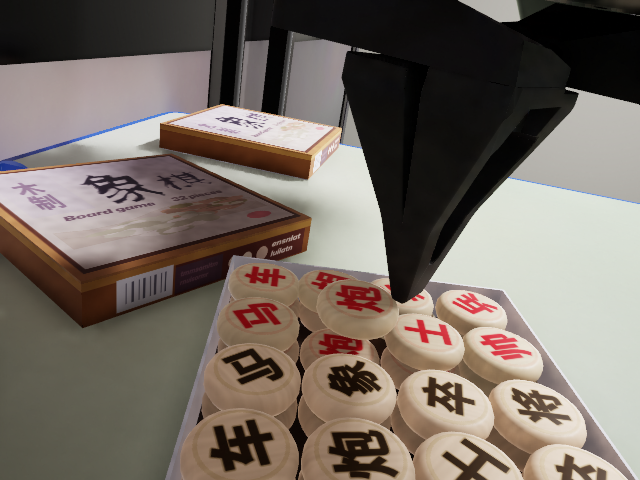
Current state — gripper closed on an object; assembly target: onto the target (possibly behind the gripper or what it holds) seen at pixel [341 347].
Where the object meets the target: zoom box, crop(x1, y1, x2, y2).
crop(270, 270, 420, 420)
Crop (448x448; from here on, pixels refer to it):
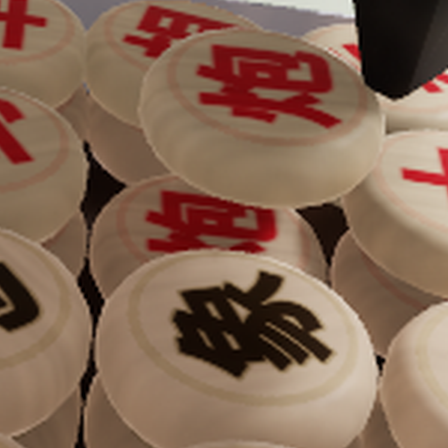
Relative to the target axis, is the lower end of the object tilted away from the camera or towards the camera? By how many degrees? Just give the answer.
away, 4°
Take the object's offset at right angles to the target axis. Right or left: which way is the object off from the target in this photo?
It's off to the right.
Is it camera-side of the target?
No.
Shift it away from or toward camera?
Toward
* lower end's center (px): (255, 144)
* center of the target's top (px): (213, 230)
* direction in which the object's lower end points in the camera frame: [-0.12, 0.88, 0.46]
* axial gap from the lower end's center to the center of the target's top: 0.0102 m
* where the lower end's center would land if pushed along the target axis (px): (239, 220)
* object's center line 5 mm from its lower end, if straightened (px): (263, 105)
